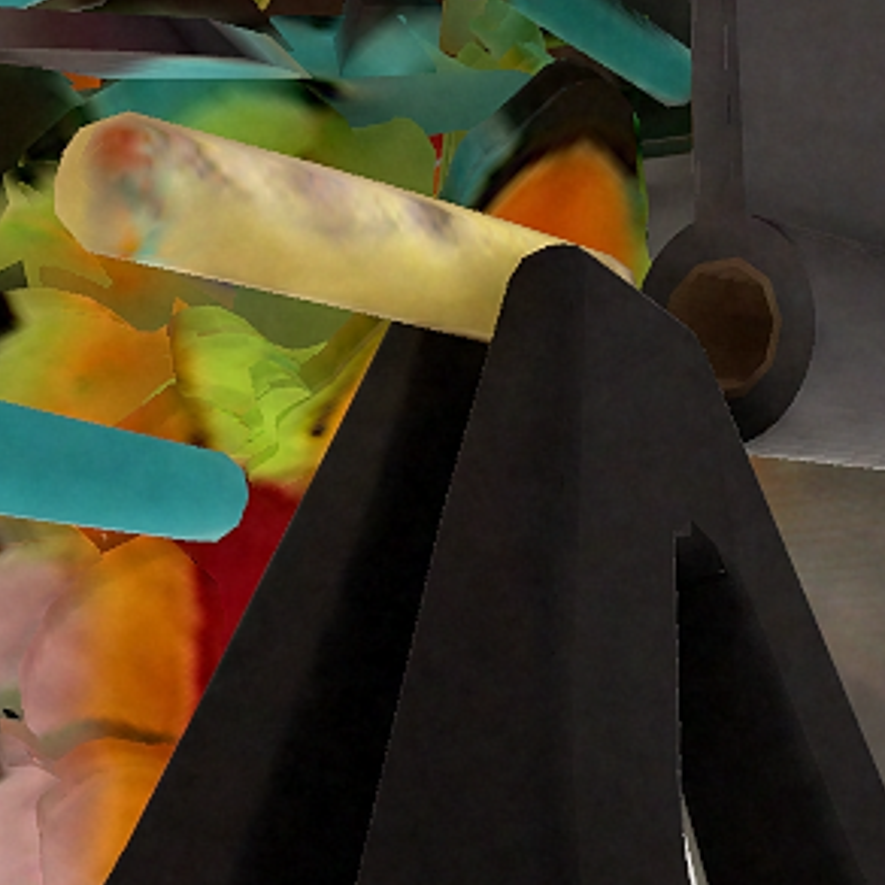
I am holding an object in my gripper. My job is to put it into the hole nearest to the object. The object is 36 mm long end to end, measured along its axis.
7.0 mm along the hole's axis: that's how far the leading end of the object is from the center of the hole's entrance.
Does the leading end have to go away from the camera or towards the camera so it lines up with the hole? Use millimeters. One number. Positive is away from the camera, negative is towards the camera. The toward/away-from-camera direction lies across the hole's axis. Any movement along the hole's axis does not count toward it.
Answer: -2
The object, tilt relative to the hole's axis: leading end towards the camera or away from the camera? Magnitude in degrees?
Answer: towards, 1°
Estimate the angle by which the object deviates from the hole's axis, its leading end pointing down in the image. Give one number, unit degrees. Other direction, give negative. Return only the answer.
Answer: +3
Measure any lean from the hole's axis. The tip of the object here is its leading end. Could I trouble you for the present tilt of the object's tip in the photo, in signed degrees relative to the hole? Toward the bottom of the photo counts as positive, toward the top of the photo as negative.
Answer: +3°
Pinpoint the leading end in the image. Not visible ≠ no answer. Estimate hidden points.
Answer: [617, 316]
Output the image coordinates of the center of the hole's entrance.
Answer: [719, 328]
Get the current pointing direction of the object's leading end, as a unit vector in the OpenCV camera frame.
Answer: [0.67, 0.30, 0.67]
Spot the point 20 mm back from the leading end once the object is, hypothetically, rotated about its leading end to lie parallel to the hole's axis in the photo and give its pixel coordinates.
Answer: [351, 269]
